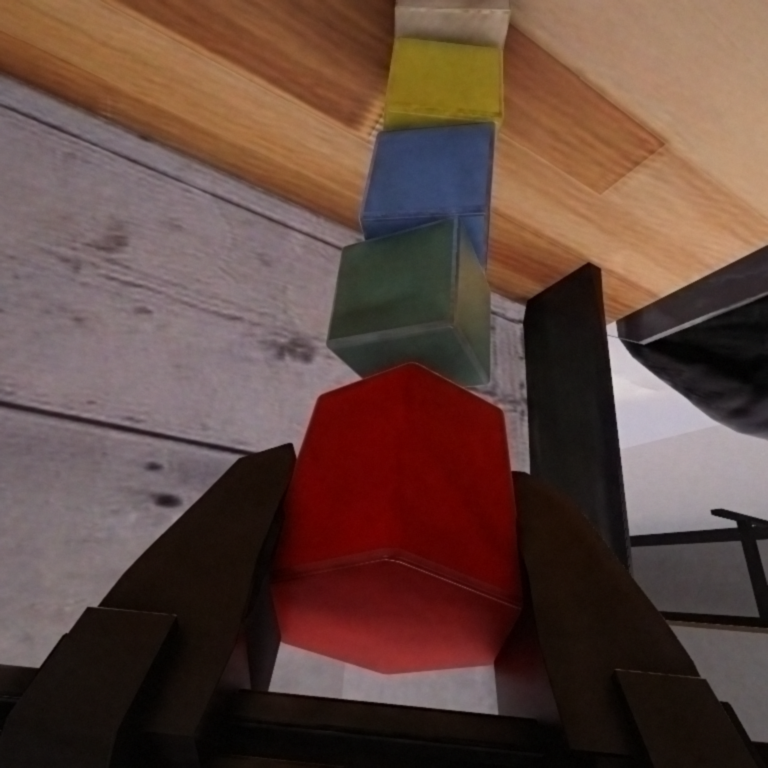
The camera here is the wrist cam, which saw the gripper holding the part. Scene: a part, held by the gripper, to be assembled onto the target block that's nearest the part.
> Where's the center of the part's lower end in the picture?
[407, 437]

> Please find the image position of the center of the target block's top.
[411, 368]

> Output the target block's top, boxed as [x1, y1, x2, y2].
[322, 324, 492, 400]

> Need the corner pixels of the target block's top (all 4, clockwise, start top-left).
[322, 348], [456, 324], [492, 386], [380, 400]

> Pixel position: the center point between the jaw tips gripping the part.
[397, 503]

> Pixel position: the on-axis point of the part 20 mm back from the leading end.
[402, 517]

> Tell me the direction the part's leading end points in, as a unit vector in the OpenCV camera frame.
[0.08, -0.65, 0.76]

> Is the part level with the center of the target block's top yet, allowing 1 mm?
no

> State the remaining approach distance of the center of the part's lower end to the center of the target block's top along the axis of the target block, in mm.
16 mm

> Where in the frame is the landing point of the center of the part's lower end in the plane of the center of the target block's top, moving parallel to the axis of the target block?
[410, 372]

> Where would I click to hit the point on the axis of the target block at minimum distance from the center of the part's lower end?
[408, 434]

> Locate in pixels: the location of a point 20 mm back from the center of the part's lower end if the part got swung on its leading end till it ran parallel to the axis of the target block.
[402, 533]

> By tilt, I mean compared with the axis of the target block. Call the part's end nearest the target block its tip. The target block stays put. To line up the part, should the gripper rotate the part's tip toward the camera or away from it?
Rotate the tip 24° toward the camera.

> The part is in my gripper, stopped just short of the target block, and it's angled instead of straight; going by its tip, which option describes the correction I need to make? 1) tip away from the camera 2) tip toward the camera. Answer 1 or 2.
2

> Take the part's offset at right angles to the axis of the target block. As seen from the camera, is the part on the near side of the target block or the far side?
far

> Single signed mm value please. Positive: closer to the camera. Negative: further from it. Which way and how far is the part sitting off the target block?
-2
